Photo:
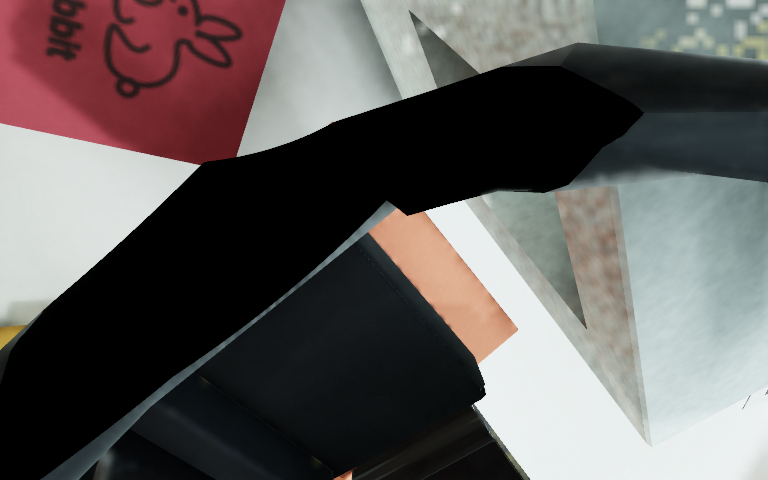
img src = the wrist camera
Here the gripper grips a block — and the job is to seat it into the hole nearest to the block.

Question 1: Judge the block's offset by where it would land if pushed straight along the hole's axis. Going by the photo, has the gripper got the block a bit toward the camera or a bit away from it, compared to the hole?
A bit away from the camera, 23.8 mm.
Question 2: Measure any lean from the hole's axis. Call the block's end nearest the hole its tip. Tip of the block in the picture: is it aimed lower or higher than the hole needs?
higher
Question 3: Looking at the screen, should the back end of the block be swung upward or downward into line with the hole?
upward
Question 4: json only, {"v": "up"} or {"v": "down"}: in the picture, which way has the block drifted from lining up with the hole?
{"v": "down"}
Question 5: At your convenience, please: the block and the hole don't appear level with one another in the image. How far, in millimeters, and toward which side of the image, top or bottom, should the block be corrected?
Toward the top, 0.9 mm
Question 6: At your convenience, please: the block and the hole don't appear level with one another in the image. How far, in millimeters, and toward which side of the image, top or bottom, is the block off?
Toward the bottom, 0.9 mm
